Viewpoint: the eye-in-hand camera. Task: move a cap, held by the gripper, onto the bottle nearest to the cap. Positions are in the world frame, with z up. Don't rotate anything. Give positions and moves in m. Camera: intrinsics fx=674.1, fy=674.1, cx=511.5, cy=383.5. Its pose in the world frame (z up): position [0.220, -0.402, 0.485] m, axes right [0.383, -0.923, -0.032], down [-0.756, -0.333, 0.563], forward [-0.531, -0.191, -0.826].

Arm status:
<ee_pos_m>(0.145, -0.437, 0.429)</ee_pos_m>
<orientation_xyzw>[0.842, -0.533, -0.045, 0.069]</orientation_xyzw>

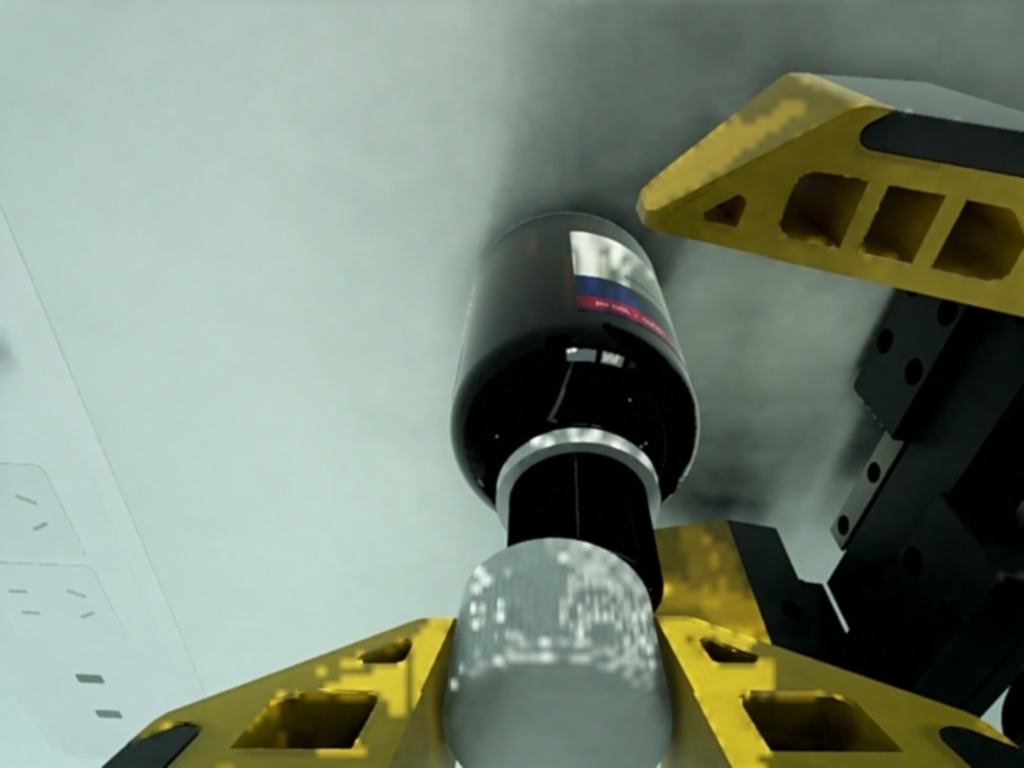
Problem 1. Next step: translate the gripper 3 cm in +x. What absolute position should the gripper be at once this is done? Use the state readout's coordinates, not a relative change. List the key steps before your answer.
Now at (0.145, -0.437, 0.429)
Move by (0.030, 0.000, 0.000)
x: 0.145 + 0.030 = 0.175
y: -0.437 + 0.000 = -0.437
z: 0.429 + 0.000 = 0.429
Answer: (0.175, -0.437, 0.429)
